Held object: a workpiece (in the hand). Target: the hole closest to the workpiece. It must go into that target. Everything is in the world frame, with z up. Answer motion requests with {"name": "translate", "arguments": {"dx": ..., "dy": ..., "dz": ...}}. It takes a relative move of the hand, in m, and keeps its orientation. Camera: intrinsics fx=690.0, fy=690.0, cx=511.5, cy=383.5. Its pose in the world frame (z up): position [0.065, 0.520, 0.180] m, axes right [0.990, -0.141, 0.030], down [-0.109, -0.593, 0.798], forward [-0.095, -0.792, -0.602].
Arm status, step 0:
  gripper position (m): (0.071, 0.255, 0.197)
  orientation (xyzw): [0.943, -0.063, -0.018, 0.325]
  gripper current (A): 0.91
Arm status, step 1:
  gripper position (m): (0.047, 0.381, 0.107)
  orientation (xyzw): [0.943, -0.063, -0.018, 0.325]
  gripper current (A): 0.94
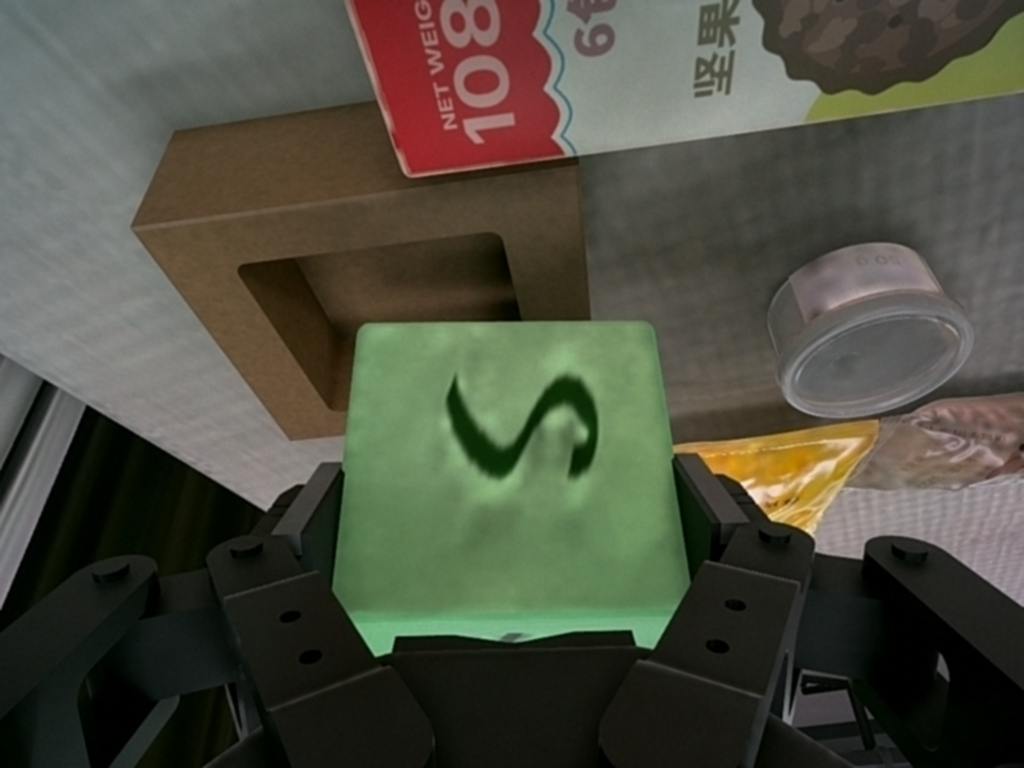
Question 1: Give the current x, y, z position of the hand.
(0.047, 0.381, 0.107)
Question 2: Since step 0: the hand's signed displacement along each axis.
(-0.024, 0.126, -0.090)
